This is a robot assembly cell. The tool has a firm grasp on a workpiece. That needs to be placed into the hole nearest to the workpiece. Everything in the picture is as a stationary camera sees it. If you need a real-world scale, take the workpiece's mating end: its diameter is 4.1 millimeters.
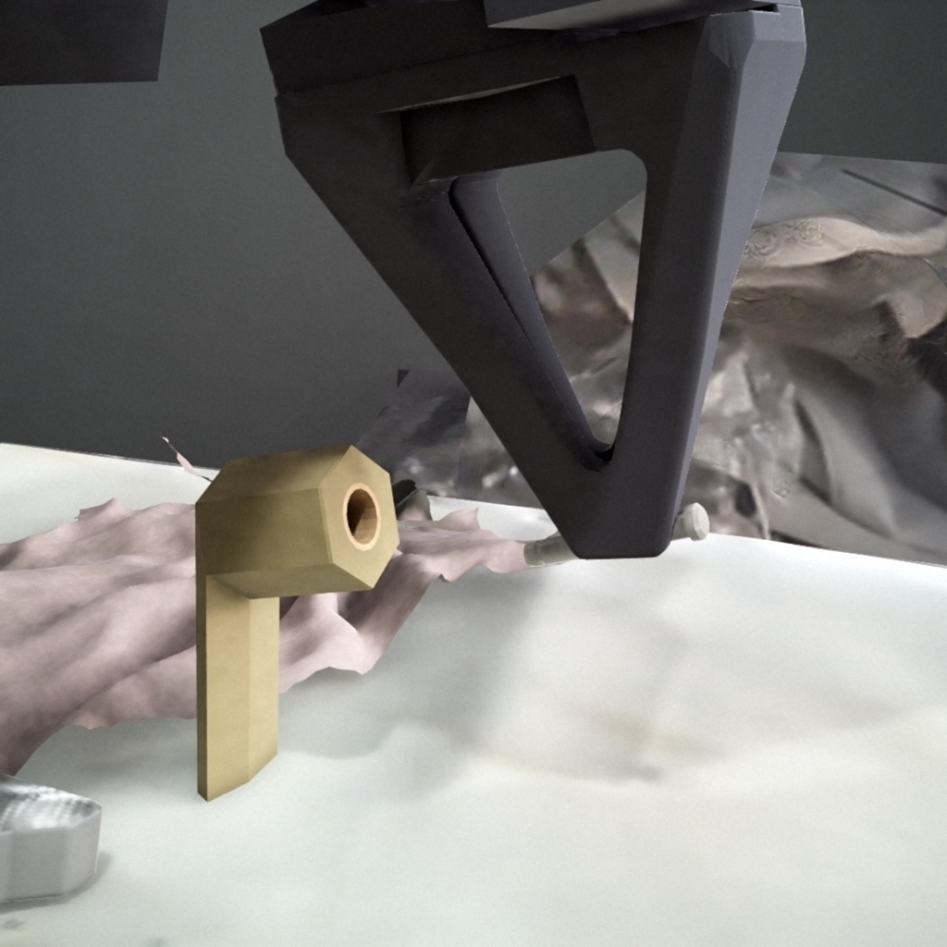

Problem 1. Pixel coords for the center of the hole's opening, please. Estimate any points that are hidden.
(362, 516)
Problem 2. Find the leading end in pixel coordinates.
(529, 555)
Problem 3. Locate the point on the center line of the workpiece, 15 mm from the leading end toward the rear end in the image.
(615, 538)
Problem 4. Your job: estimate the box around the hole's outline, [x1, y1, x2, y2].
[346, 488, 377, 544]
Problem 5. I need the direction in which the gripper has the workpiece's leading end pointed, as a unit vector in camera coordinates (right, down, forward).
[-0.86, 0.20, 0.48]
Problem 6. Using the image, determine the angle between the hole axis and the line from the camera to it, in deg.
57.1°
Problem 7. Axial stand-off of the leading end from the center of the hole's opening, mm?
24.3 mm
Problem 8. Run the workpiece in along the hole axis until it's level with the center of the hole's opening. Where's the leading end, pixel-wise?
(397, 567)
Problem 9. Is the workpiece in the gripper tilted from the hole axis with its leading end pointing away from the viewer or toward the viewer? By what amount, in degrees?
Away, 0.5°
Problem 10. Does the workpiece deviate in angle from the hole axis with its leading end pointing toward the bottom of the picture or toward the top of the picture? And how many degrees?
Down, 5.5°
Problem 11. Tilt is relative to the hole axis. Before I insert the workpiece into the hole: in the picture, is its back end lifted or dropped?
Lifted
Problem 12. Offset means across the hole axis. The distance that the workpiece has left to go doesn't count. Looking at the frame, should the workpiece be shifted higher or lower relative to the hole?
Higher
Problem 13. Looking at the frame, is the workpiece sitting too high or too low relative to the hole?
Too low
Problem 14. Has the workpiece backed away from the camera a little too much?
Yes
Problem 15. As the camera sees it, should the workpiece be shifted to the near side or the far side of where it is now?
the near side
